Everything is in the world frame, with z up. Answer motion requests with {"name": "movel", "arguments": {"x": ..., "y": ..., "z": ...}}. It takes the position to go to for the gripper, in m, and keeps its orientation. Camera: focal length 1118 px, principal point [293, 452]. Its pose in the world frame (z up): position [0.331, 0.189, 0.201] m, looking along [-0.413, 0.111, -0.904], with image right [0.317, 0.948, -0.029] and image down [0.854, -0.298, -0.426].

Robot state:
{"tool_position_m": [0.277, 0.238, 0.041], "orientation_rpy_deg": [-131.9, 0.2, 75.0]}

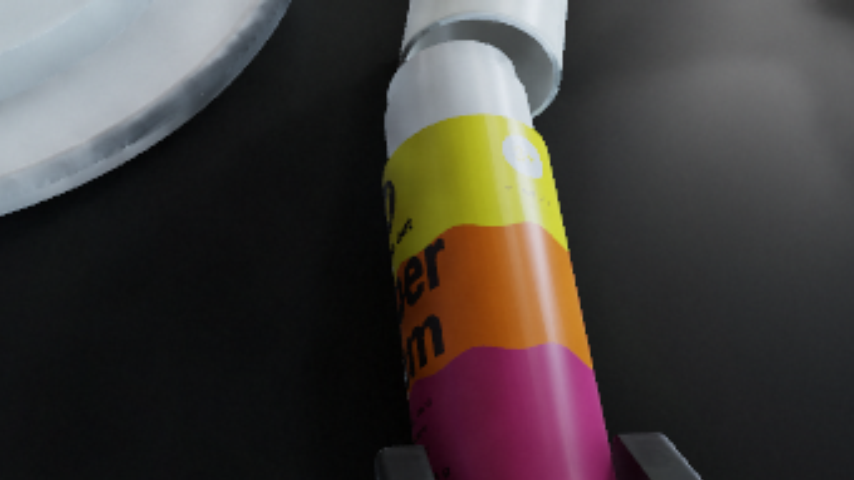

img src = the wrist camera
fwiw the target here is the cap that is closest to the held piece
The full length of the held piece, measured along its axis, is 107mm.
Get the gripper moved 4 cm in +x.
{"name": "movel", "arguments": {"x": 0.317, "y": 0.238, "z": 0.041}}

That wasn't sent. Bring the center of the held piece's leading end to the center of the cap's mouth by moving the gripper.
{"name": "movel", "arguments": {"x": 0.275, "y": 0.244, "z": 0.040}}
